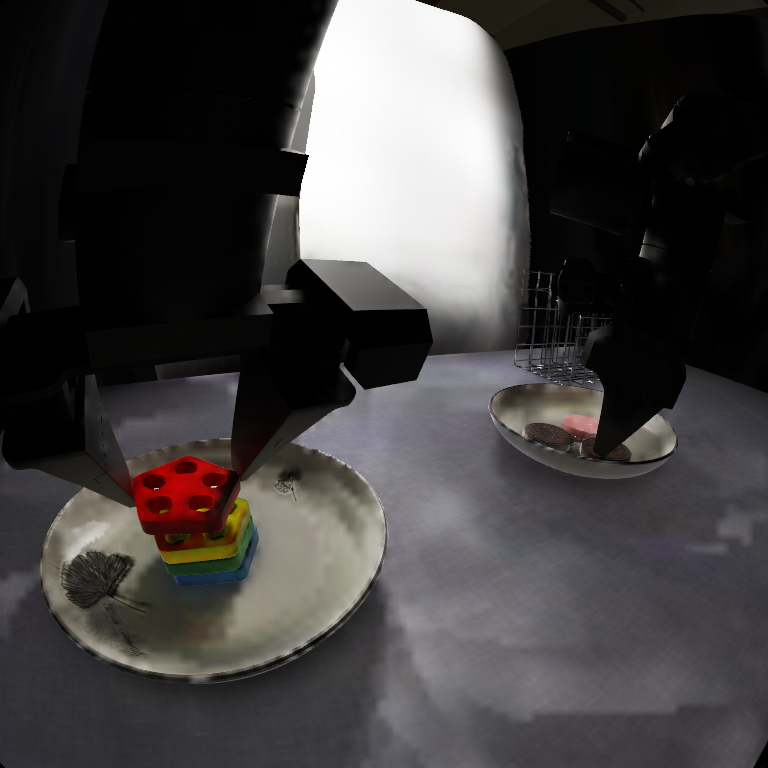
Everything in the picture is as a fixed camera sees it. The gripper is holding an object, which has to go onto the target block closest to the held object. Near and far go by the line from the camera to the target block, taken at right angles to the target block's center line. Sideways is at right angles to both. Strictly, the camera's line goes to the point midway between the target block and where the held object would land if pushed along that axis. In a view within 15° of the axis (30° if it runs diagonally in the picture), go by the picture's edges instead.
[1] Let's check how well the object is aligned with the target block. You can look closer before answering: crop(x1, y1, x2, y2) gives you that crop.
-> crop(50, 430, 280, 660)
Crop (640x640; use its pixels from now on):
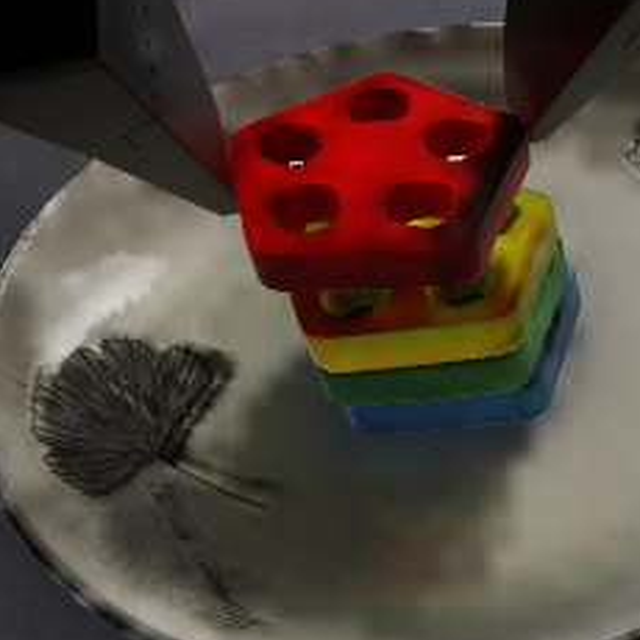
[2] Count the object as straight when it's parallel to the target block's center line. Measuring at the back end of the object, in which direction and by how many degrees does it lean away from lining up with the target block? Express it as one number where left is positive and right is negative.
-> -2°
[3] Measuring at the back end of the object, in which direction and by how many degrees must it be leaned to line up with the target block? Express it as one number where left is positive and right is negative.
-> +2°
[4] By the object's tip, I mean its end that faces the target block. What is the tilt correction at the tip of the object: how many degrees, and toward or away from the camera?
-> 4° toward the camera
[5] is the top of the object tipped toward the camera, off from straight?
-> yes
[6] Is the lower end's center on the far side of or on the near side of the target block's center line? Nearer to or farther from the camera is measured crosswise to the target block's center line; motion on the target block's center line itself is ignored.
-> Near side
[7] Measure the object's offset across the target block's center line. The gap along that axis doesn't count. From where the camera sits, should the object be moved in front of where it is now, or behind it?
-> behind
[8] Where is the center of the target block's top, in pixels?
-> (408, 241)
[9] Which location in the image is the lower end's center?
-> (378, 197)
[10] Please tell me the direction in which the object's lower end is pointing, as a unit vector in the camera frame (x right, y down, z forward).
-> [-0.09, 0.94, 0.34]
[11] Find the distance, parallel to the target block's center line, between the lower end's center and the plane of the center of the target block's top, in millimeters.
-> 11.9 mm
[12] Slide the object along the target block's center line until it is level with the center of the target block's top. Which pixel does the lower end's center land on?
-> (394, 252)
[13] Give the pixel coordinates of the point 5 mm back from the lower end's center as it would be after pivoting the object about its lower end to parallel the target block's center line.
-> (371, 172)
